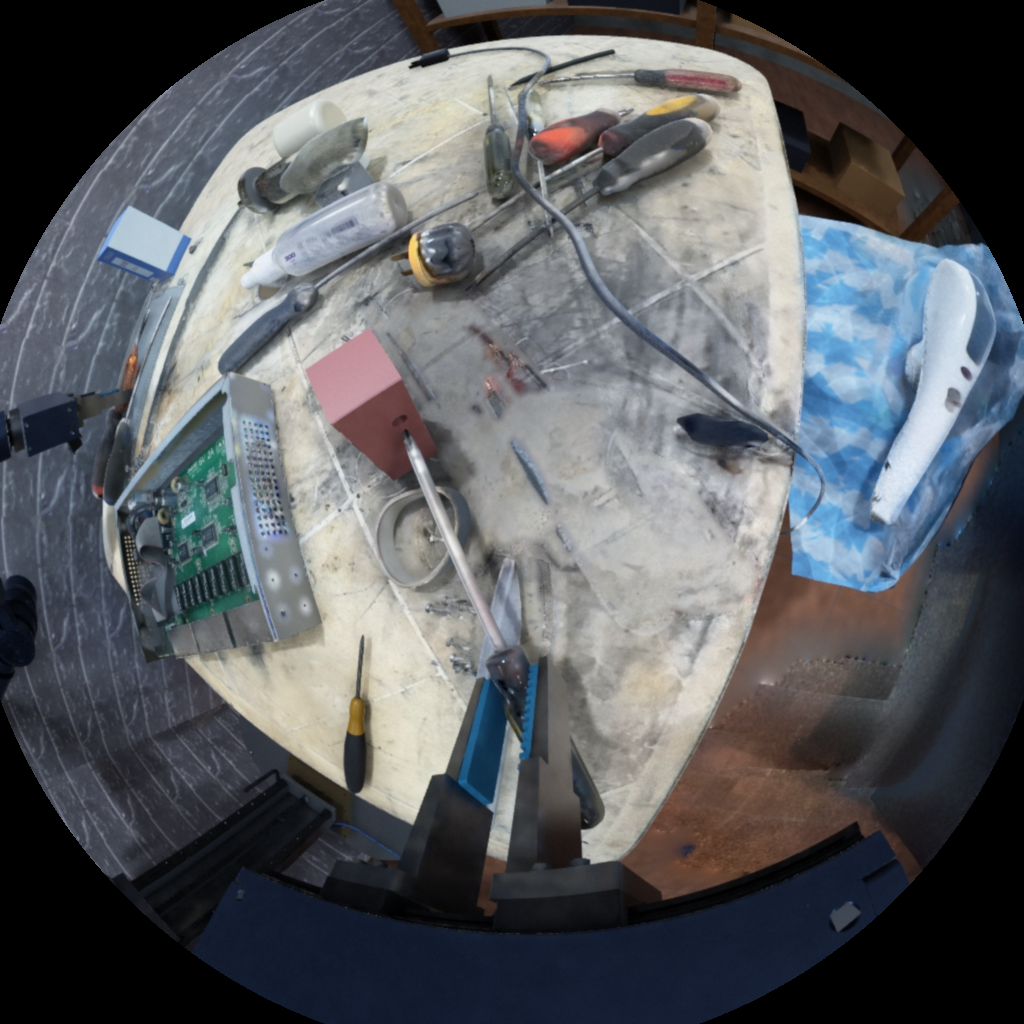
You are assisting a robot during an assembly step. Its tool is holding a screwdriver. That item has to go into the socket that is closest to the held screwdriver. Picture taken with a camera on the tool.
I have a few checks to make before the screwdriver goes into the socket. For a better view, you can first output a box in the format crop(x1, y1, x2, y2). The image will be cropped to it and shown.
crop(350, 390, 460, 500)
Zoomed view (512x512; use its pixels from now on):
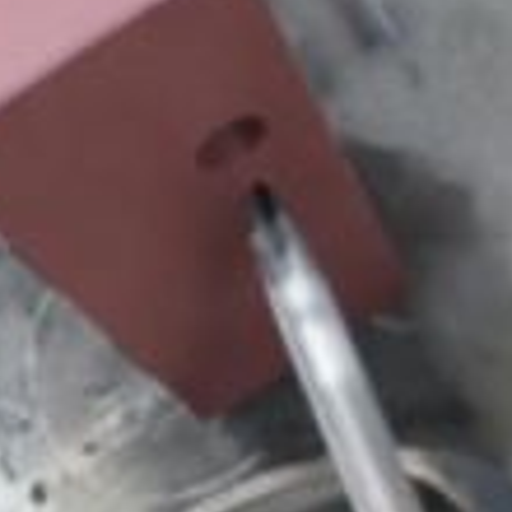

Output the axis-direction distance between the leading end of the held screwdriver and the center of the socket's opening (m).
0.0011 m

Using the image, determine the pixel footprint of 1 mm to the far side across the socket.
5.3

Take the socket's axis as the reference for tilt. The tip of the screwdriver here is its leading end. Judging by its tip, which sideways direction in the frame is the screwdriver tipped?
Right

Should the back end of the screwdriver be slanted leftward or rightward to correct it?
It should be slanted rightward.

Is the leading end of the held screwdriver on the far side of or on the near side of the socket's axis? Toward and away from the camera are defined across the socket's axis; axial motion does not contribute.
Far side

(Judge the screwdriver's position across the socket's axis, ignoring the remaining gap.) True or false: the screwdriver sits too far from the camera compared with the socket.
True

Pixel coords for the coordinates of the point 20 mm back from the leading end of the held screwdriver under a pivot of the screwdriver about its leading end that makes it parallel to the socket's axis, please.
(362, 357)

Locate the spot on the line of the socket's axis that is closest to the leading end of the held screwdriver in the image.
(236, 152)

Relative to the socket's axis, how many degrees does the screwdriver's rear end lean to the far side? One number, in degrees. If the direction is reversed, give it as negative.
-1

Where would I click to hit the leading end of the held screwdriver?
(255, 184)

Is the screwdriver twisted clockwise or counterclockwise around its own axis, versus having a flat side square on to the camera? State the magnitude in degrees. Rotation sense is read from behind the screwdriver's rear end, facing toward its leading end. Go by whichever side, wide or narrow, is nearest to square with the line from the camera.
Hard to tell from this view: probably between 10° clockwise and 29° counterclockwise. I'd look again from closer, or from another side.

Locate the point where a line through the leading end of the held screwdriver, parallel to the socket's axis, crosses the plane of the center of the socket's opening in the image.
(250, 175)

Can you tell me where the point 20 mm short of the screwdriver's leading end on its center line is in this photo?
(330, 372)
